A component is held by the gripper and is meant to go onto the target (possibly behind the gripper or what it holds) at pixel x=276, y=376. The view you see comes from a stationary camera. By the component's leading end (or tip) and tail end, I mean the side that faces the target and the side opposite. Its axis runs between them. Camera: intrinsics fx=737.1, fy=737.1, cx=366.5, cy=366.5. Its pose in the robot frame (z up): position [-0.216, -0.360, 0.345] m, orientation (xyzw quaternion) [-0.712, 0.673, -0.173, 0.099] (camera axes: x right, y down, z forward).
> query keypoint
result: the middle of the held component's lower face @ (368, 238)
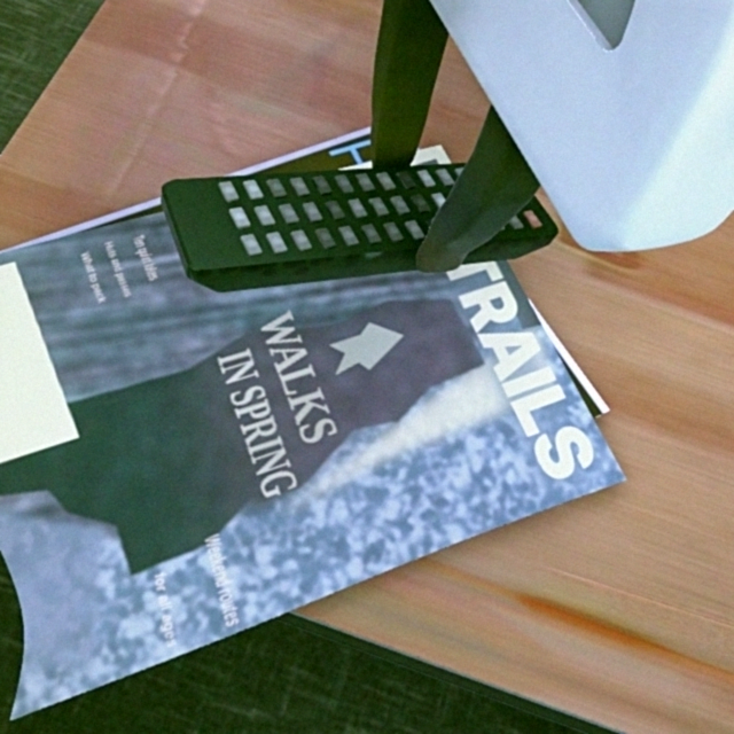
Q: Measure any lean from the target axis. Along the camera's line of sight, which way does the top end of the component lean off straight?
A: Away from the camera

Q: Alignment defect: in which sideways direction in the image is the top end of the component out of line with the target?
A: Right

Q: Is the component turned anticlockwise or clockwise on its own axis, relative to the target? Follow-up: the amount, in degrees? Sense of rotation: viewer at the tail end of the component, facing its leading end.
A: 2° clockwise

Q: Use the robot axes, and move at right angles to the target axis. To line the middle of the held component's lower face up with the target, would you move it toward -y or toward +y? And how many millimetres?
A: 35.1 mm +y

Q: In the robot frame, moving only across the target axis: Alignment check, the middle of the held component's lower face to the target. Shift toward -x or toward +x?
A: -x

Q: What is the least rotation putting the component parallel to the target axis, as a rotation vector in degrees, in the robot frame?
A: [-9, -11, 0]

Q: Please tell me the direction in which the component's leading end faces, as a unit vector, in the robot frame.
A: [-0.19, 0.16, -0.97]

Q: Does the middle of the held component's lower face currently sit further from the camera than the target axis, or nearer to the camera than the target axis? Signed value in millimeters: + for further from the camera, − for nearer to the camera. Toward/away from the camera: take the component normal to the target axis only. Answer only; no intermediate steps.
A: 38.7

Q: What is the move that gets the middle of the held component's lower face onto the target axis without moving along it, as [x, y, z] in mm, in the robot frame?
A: [-37.0, 35.1, 0.0]
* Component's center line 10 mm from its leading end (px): (375, 221)
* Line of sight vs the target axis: 21°
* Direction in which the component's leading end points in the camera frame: [-0.28, 0.52, 0.81]
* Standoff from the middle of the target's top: 71.9 mm
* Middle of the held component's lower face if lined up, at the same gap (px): (277, 310)
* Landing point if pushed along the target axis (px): (352, 314)
